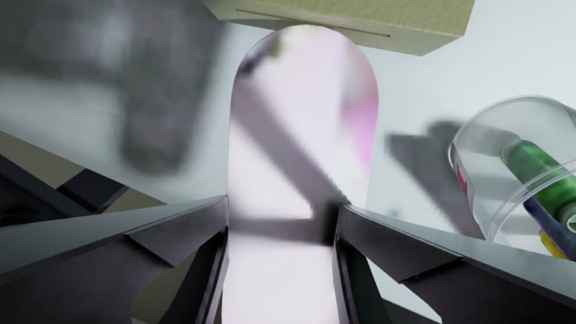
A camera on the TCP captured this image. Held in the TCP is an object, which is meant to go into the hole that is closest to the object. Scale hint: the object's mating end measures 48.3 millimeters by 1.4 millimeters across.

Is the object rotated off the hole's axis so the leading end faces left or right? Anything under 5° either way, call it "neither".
Left
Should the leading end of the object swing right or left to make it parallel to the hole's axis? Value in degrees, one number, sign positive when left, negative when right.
-7
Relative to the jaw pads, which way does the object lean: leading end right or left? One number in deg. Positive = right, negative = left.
0
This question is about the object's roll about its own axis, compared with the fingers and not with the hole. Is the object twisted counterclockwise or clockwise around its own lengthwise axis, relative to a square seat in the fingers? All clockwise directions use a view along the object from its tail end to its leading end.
Counterclockwise
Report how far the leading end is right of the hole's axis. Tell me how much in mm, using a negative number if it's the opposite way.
0.1
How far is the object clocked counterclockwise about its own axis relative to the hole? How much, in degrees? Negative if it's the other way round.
-2
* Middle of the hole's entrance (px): (310, 22)
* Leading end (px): (310, 24)
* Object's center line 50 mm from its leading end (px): (296, 180)
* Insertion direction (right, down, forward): [0.19, -0.96, -0.20]
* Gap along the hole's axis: 0.6 mm
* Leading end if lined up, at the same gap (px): (309, 24)
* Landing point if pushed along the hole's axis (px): (310, 22)
